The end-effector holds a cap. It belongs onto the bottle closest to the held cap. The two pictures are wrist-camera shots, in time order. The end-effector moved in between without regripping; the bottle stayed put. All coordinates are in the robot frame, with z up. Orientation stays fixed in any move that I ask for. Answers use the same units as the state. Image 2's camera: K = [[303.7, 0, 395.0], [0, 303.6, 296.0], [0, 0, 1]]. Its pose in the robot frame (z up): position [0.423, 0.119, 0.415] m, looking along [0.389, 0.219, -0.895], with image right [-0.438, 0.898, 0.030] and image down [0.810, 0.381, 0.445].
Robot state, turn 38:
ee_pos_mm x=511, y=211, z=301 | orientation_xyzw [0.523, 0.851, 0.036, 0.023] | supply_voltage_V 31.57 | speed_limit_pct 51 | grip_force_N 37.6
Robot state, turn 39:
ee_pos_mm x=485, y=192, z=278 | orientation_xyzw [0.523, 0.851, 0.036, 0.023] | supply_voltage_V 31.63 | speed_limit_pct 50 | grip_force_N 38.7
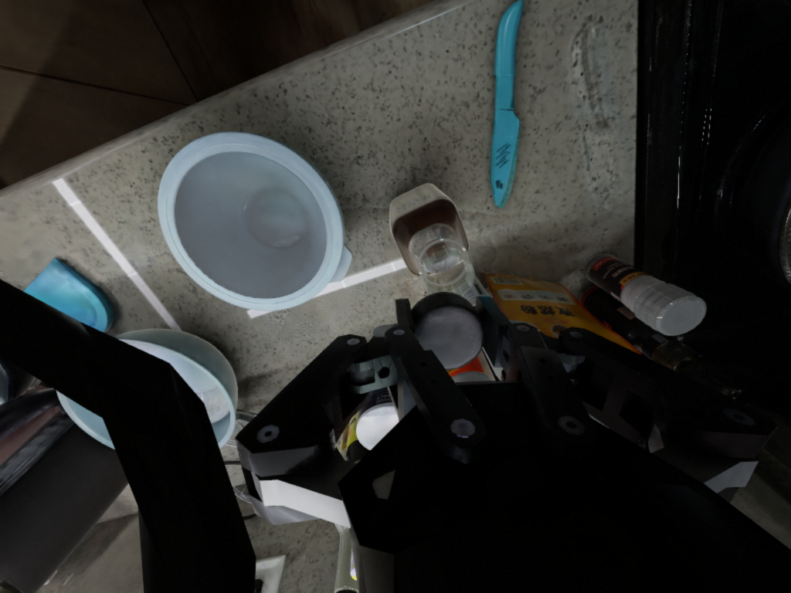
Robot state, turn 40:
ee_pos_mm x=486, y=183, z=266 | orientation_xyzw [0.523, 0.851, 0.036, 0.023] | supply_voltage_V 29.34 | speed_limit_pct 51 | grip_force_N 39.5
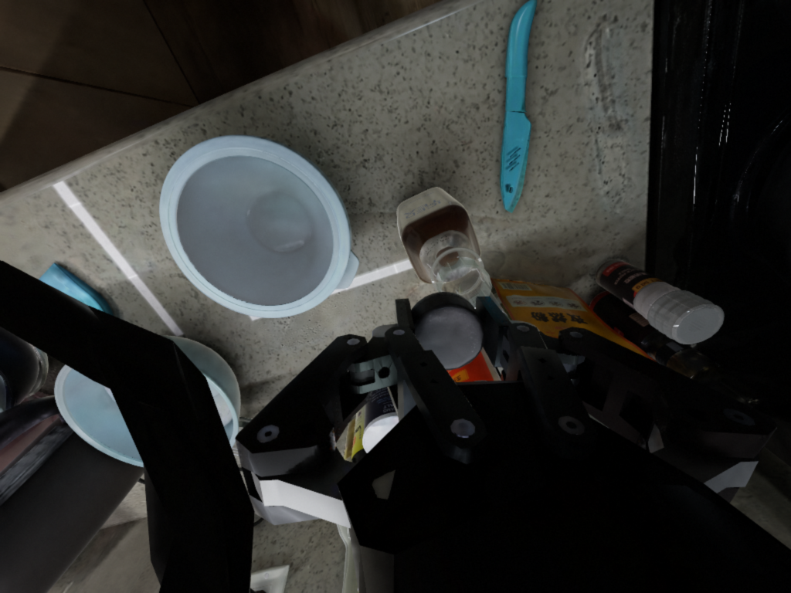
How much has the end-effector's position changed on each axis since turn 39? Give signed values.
x=1, y=-9, z=-12
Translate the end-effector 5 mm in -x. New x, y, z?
x=481, y=183, z=266
